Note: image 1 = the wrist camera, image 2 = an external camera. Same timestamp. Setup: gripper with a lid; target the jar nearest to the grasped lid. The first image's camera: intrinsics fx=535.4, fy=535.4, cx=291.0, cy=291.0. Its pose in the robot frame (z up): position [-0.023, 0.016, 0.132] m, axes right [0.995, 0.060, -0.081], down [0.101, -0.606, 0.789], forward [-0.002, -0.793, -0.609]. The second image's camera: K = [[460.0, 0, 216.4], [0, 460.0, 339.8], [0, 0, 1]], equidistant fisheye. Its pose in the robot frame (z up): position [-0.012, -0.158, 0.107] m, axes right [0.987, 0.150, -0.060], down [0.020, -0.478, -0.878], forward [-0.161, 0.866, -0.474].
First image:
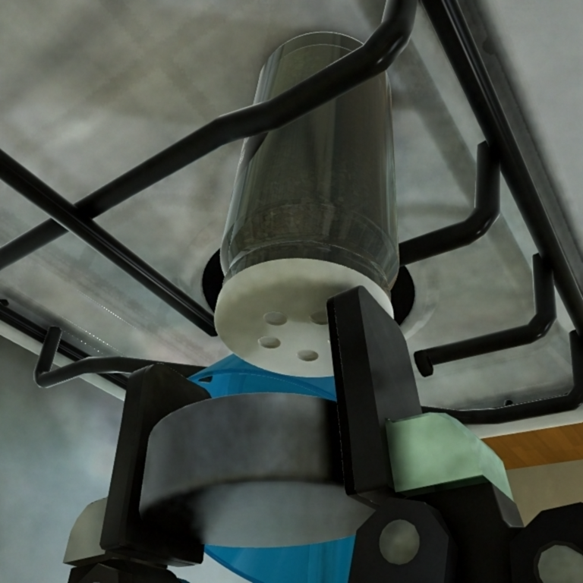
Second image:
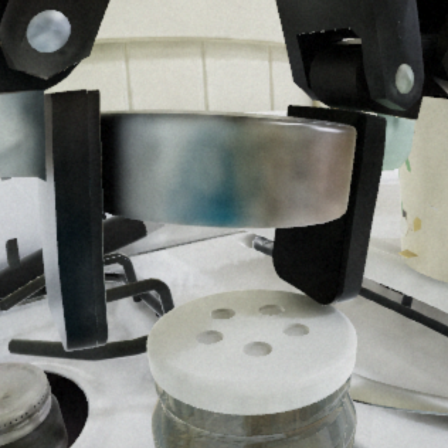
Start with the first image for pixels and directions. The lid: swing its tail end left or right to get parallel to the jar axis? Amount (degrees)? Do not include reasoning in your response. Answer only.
Left, 6°
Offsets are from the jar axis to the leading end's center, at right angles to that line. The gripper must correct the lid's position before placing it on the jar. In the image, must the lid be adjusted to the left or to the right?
To the right
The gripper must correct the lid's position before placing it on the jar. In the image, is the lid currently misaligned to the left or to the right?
To the left
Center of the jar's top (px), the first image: x=302, y=336
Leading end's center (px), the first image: x=266, y=443
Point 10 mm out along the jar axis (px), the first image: x=299, y=376
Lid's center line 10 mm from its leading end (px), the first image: x=266, y=496
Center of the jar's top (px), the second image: x=251, y=326
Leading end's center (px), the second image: x=215, y=195
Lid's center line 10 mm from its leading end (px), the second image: x=218, y=136
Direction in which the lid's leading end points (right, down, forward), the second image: [-0.05, 0.87, 0.49]
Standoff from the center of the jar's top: 0.025 m
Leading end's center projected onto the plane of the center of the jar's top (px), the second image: x=223, y=327
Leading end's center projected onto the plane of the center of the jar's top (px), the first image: x=278, y=334
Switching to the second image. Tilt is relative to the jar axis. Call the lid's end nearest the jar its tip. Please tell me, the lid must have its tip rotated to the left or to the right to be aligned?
To the right.
